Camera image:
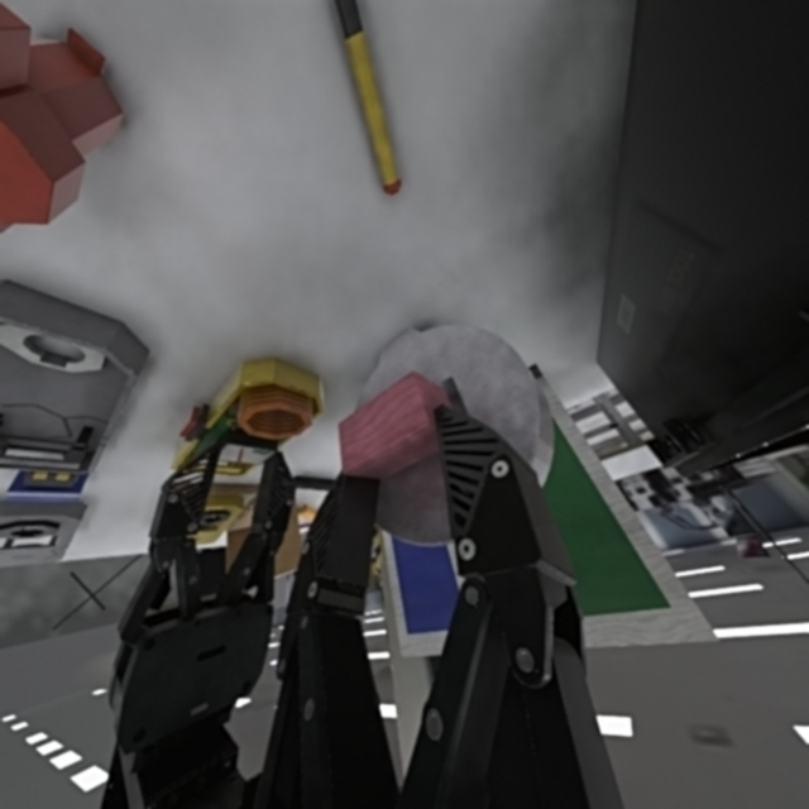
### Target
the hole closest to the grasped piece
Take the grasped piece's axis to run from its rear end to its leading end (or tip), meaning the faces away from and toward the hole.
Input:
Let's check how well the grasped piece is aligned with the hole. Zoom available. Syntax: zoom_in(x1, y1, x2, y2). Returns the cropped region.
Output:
zoom_in(310, 300, 550, 540)
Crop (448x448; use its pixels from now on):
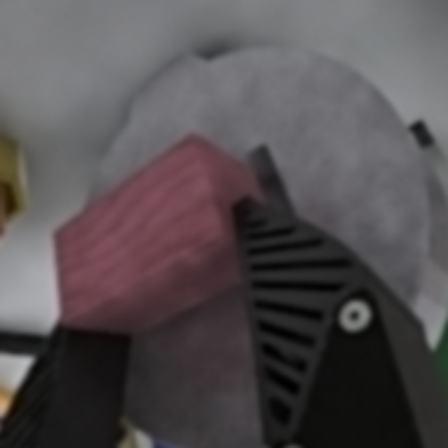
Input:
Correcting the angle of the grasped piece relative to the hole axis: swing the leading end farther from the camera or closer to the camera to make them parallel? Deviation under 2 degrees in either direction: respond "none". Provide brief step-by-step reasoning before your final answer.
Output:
Leading end at (192, 255)
30 mm back along its center line: (131, 234)
If it were straight, that would be at (132, 233)
The difference has a component of 0.1 px farther from the camera
At about 2.3 px/mm, that's 0.1 / 2.3 = 0.0 mm
Its rear end leans asin(0.0 / 30) = 0° that way
Answer: none
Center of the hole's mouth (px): (203, 228)
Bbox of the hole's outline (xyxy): [130, 141, 302, 311]
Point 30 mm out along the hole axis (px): (147, 204)
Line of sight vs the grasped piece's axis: 39 degrees
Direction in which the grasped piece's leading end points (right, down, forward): [0.63, 0.29, 0.72]
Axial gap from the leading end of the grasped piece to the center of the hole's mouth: 3.3 mm
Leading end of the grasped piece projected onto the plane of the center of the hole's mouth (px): (198, 257)
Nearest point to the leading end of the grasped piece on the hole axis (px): (198, 226)
